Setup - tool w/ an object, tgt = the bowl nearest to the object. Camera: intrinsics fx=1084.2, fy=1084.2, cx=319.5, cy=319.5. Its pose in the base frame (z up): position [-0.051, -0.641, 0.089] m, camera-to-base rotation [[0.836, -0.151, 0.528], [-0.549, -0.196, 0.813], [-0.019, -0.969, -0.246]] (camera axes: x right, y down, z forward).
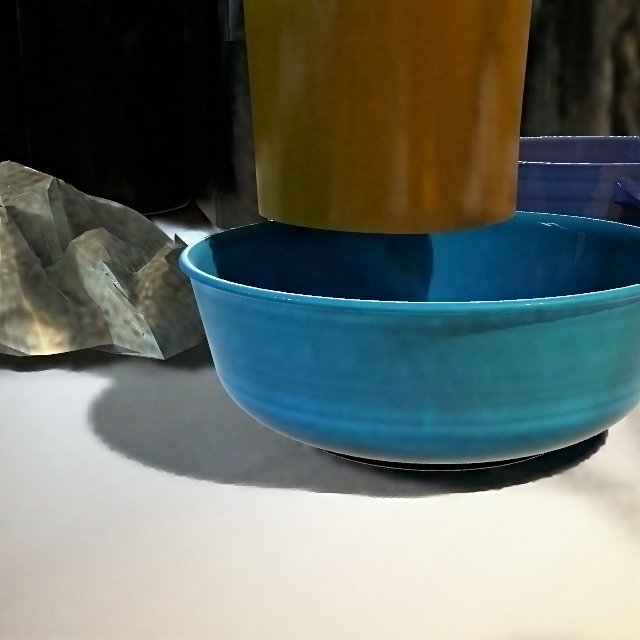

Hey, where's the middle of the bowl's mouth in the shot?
[432, 246]
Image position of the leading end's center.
[386, 215]
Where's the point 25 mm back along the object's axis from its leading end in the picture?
[386, 115]
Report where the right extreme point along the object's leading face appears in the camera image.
[517, 215]
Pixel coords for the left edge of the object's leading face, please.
[258, 216]
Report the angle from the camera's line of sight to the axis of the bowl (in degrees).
79.6
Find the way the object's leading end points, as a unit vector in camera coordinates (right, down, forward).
[0.01, 0.98, 0.22]
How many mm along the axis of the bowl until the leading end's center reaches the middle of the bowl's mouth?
3.8 mm
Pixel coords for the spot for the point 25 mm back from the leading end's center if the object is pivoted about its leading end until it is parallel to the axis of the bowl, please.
[386, 115]
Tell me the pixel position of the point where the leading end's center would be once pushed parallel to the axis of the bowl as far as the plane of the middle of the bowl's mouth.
[386, 230]
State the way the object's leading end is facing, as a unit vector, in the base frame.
[-0.02, -0.02, -1.00]
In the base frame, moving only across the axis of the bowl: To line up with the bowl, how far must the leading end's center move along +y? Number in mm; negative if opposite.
-24.1
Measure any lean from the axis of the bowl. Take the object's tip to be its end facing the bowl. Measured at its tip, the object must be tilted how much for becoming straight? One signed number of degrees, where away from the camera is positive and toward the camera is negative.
+1.5°
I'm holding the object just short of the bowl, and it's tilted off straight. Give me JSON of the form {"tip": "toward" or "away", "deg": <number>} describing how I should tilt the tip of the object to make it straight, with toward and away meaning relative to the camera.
{"tip": "away", "deg": 1.5}
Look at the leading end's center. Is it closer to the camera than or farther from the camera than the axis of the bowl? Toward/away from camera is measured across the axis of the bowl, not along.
Farther
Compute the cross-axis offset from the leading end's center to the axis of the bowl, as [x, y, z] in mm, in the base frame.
[-4.6, -24.1, 0.0]
